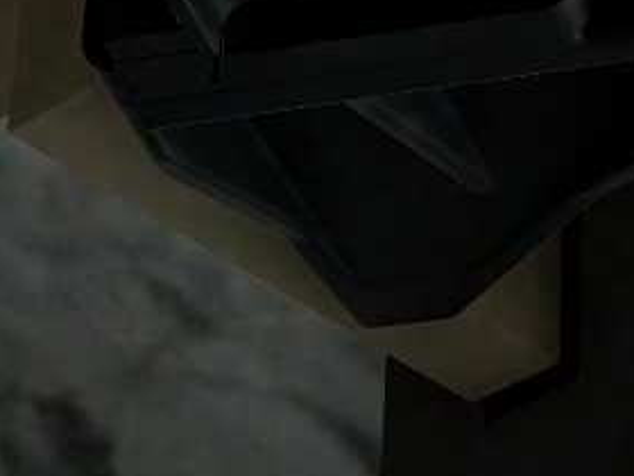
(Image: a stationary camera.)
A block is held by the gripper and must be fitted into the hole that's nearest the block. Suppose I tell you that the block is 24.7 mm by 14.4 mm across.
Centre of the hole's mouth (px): (533, 309)
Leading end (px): (518, 297)
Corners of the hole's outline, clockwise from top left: (489, 245), (582, 192), (579, 376), (483, 426)
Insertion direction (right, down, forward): [0.74, 0.39, 0.54]
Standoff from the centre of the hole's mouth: 1.5 mm
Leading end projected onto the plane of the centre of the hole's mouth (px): (527, 302)
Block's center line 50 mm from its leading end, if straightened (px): (207, 120)
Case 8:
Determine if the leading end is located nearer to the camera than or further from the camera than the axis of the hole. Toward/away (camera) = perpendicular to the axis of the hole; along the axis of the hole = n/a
Further
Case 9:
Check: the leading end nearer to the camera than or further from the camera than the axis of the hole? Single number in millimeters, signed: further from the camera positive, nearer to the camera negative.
1.7
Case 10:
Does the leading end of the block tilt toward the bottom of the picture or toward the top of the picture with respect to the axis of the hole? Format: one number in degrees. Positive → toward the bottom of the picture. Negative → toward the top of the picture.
1
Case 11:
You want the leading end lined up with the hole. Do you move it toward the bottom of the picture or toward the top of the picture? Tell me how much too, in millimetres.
Down, 0.4 mm
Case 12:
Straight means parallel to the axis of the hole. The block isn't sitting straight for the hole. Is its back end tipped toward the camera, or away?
Toward
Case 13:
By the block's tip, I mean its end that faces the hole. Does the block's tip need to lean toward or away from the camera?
It needs to lean toward the camera.
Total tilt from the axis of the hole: 3°
